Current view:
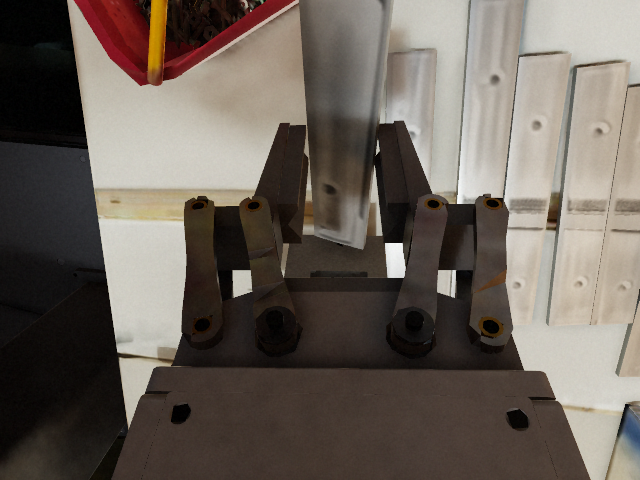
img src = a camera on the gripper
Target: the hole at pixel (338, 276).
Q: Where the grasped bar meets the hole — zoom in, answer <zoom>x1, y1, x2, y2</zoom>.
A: <zoom>140, 30, 420, 310</zoom>
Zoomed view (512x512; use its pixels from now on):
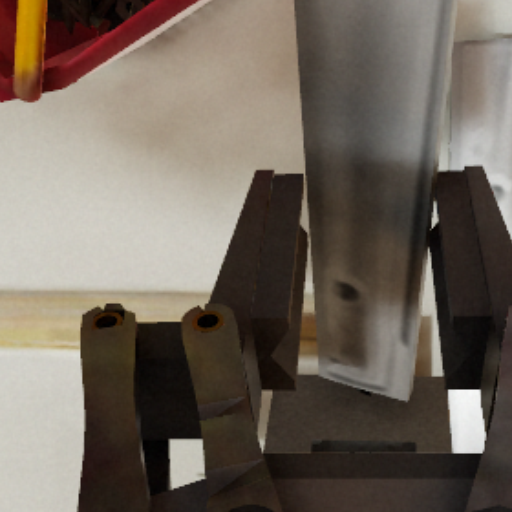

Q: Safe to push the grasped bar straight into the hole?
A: No. Tilt the grasped bar's tail end 9° further from the camera, pivoting on its leading end. Twist it 17° anticlockwise, as seen from its tail end. Move the grasped bar 18.9 mm nearer to the camera. Then guide it straight in.

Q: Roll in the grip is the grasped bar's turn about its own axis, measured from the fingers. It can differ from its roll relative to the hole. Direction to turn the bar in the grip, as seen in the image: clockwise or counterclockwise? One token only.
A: counterclockwise

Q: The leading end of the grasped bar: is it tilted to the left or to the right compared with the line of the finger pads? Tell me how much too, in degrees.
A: left, 1°

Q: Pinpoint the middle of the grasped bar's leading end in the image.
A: (364, 383)

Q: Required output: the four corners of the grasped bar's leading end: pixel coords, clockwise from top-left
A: (323, 365), (412, 391), (407, 402), (317, 376)

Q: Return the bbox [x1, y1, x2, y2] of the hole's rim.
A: [310, 439, 416, 460]

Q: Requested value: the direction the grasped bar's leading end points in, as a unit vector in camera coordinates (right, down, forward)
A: [0.03, 0.58, 0.82]

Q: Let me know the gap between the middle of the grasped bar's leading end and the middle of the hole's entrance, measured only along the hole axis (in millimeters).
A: 13.2 mm

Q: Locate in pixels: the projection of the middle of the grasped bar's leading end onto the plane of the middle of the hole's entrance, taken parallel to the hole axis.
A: (364, 409)
